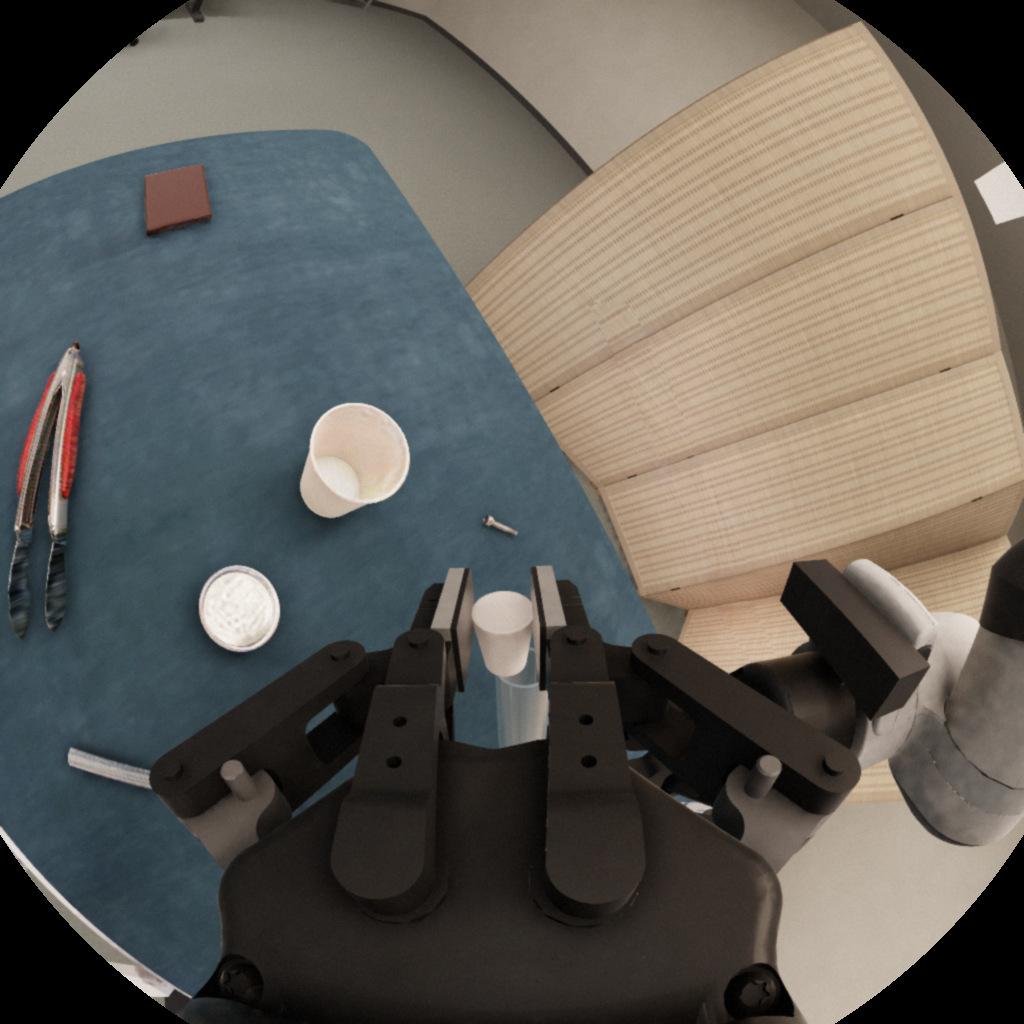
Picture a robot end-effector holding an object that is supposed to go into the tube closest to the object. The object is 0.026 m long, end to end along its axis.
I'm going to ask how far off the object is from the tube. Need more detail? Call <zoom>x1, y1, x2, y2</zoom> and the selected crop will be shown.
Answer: <zoom>430, 570, 580, 720</zoom>
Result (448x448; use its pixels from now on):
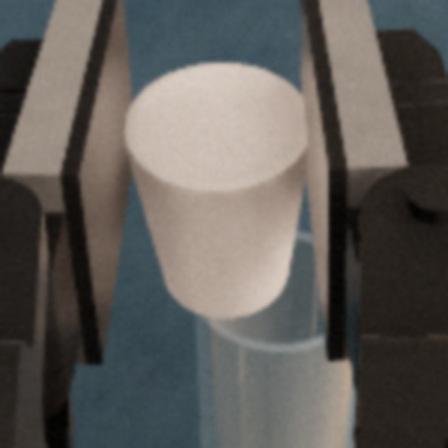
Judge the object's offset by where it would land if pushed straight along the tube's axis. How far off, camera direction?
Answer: 1.3 mm too far from the camera.
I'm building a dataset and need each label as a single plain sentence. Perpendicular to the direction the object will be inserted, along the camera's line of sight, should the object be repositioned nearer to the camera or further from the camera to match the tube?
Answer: It should be repositioned nearer to the camera.
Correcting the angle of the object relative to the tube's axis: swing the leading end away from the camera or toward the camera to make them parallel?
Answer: Toward
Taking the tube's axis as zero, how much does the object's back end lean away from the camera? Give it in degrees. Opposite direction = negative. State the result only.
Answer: -5
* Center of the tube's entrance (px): x=279, y=285
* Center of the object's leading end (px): x=226, y=273
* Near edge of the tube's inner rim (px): x=281, y=341
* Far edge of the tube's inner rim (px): x=278, y=233
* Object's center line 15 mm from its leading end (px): x=221, y=191
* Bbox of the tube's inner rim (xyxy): [203, 233, 355, 340]
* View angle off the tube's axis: 44°
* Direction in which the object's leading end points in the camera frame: [0.02, 0.87, 0.50]
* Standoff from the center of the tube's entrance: 0.7 mm
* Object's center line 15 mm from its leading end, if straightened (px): x=224, y=183
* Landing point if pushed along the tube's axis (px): x=226, y=277
